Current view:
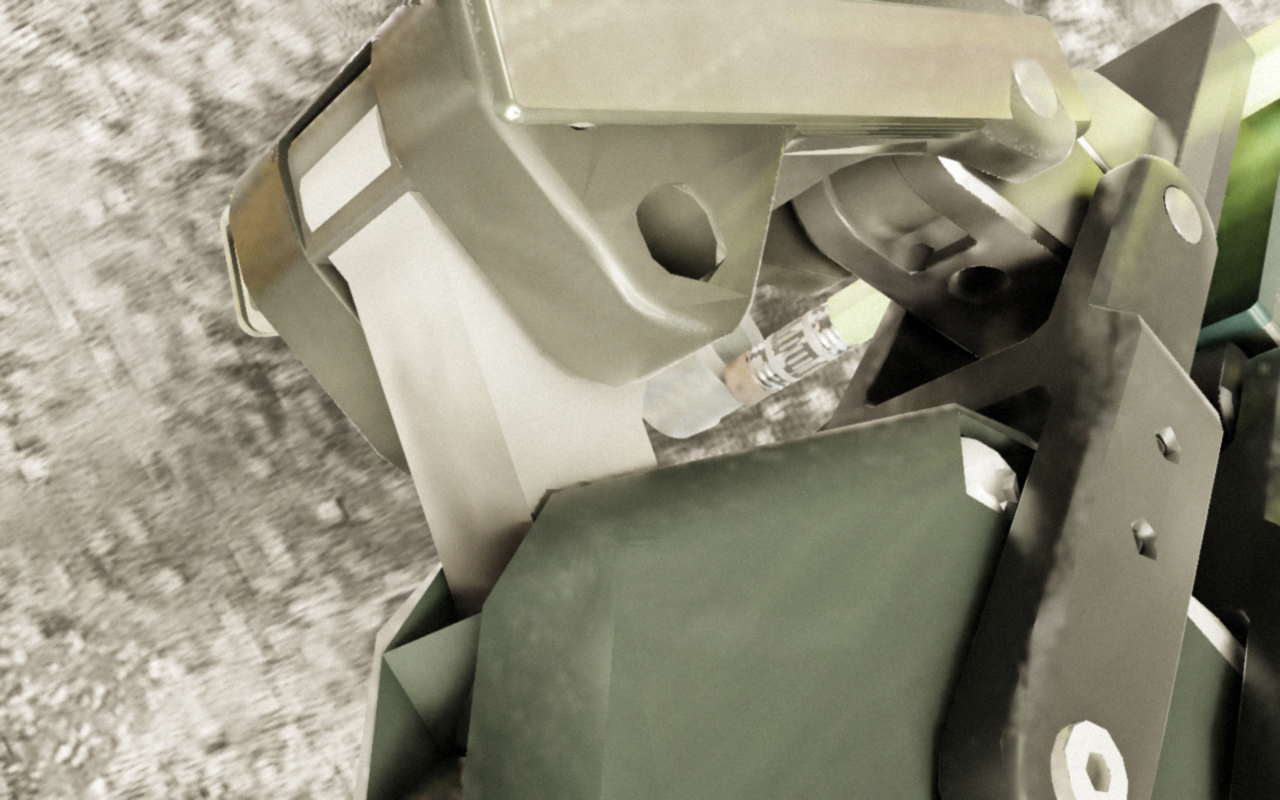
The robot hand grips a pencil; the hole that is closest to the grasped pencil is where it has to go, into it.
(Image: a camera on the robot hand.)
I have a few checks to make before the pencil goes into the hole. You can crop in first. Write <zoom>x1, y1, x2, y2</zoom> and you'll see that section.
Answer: <zoom>700, 280, 970, 550</zoom>
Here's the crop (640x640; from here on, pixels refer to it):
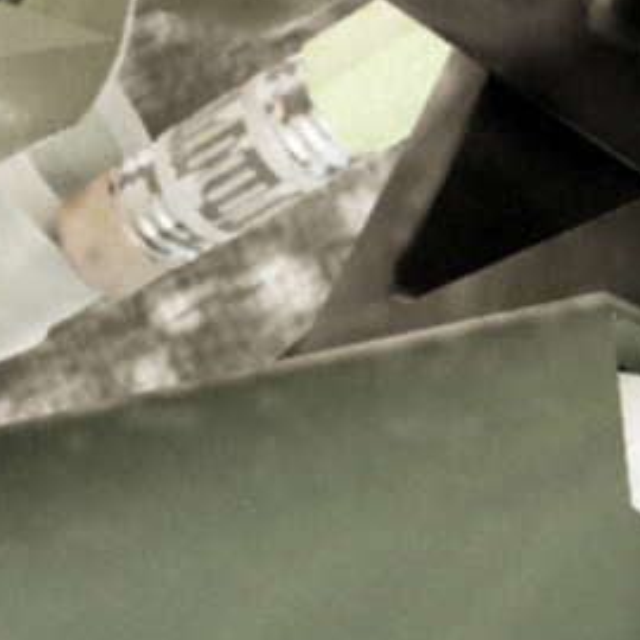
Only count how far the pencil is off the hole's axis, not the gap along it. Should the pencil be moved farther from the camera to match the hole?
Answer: Yes
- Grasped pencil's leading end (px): [91, 249]
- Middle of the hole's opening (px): [72, 147]
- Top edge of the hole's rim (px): [30, 79]
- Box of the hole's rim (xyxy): [16, 76, 127, 218]
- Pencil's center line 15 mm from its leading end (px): [283, 133]
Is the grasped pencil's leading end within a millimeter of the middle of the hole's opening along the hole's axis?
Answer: Yes
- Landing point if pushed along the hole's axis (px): [85, 253]
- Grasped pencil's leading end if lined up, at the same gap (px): [78, 143]
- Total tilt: 1 degree
